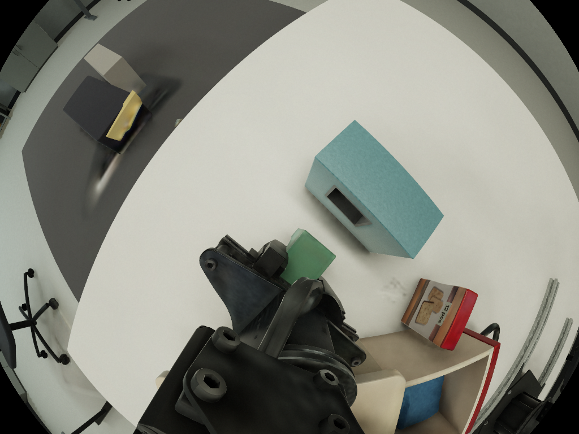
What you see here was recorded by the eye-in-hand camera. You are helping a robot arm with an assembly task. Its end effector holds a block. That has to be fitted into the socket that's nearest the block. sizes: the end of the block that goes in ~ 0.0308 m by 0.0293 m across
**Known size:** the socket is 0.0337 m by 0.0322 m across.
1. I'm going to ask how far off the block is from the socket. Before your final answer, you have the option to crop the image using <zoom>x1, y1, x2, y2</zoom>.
<zoom>270, 140, 420, 290</zoom>
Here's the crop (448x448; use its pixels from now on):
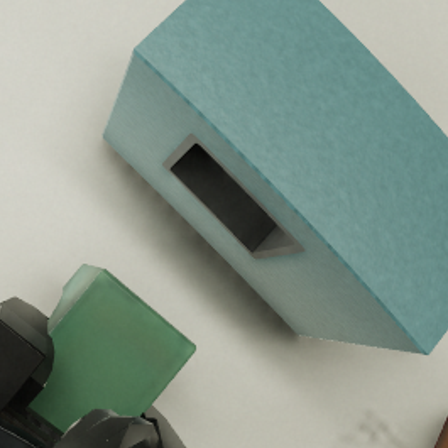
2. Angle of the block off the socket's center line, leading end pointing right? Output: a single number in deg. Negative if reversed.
-5
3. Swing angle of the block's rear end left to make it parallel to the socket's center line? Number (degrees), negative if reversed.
+5
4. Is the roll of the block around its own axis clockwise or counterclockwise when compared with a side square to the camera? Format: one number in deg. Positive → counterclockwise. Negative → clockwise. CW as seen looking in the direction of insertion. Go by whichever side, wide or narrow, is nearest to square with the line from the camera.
-14
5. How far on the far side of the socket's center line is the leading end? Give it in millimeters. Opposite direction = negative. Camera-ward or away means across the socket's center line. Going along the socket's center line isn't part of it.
+4
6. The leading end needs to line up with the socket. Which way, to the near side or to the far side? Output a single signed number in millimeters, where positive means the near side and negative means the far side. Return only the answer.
+4
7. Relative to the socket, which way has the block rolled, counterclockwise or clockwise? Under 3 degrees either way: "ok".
Clockwise
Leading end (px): (137, 302)
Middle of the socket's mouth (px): (227, 203)
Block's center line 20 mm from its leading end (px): (85, 365)
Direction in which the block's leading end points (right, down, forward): [0.64, -0.77, 0.08]
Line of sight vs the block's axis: 86 degrees
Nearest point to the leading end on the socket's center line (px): (136, 298)
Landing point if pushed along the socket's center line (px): (226, 208)
